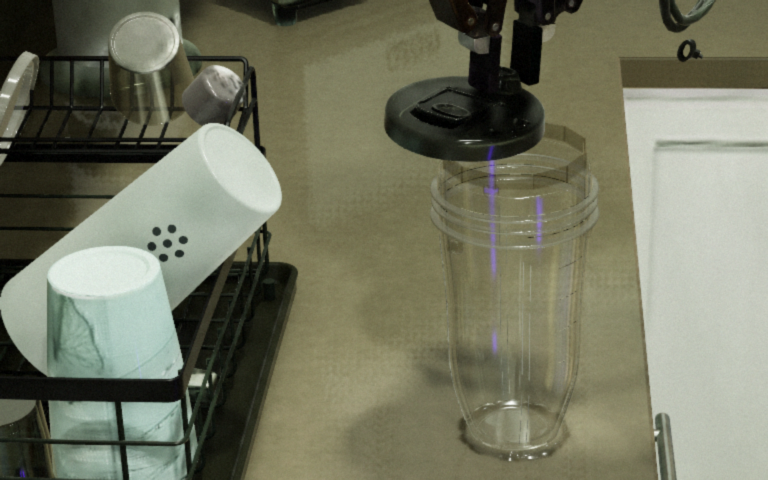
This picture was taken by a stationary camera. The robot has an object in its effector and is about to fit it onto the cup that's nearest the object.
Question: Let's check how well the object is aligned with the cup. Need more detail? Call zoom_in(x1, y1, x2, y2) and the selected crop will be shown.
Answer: zoom_in(260, 0, 650, 390)
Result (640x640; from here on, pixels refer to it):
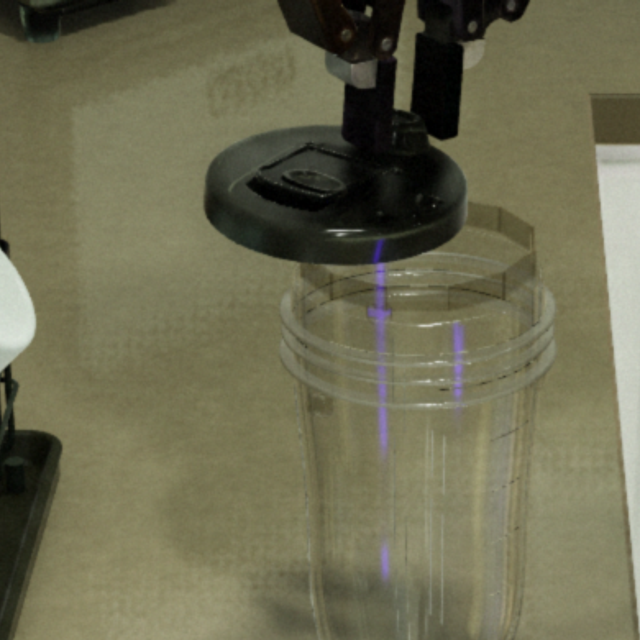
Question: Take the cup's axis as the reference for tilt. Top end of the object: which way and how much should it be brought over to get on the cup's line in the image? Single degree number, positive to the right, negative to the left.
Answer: -2.8°
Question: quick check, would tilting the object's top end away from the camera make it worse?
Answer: no
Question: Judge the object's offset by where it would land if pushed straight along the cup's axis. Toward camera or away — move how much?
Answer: 6.9 mm toward the camera.
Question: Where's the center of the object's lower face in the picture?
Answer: (335, 208)
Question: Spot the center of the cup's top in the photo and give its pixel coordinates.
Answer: (417, 239)
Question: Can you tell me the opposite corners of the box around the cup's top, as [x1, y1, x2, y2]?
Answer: [298, 195, 536, 286]
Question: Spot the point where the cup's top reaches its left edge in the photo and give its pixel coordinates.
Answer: (297, 240)
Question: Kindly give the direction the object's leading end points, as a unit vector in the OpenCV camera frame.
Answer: [-0.01, 0.88, 0.48]
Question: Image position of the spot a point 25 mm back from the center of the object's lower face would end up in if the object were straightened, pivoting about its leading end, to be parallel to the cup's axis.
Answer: (334, 144)
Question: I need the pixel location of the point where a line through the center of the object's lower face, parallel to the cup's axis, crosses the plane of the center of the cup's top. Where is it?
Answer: (335, 232)
